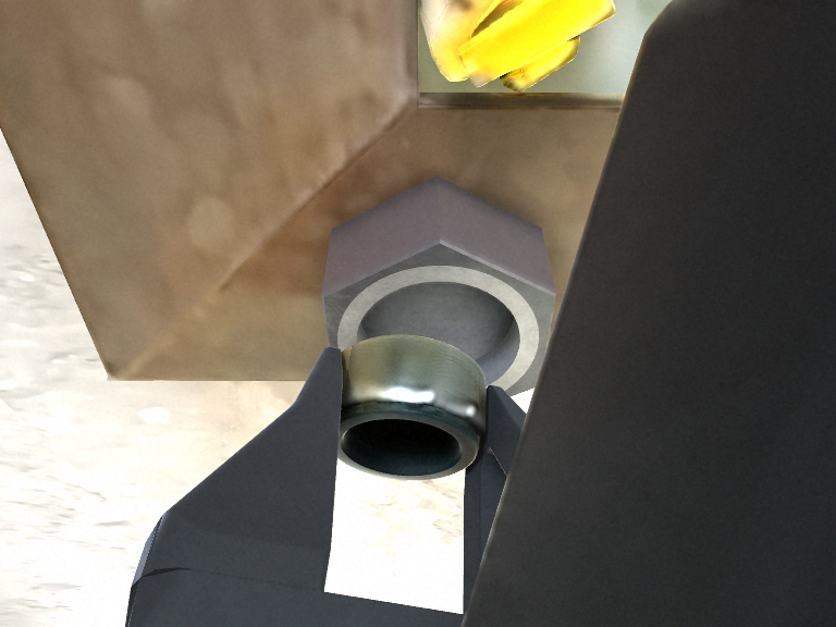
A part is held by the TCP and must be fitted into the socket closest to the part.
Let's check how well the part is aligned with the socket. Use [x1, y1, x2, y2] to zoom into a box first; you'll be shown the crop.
[170, 160, 600, 590]
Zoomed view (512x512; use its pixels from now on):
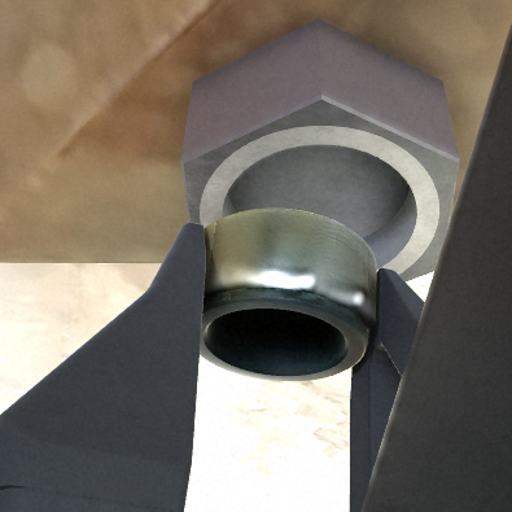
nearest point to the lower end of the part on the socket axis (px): x=320, y=246
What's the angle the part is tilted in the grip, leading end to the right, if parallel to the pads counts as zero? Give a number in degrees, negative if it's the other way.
0
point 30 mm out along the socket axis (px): x=323, y=345
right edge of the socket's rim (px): x=416, y=218
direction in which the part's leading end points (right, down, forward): [0.07, -0.79, 0.61]
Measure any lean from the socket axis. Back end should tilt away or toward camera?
toward
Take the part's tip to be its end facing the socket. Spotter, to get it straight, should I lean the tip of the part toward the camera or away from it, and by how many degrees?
Away from the camera, 10°
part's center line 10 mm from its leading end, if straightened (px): x=283, y=300
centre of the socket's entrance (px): x=319, y=219
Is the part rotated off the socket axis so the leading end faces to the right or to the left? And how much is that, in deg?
4° right
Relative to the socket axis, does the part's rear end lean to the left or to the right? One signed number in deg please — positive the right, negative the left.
-4
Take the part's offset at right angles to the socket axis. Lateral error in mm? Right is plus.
-6.9 mm
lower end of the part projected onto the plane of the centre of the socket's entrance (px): x=284, y=232
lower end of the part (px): x=283, y=259
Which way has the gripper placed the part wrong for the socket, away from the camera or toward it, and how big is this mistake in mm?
Away from the camera, 3.5 mm.
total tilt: 11°
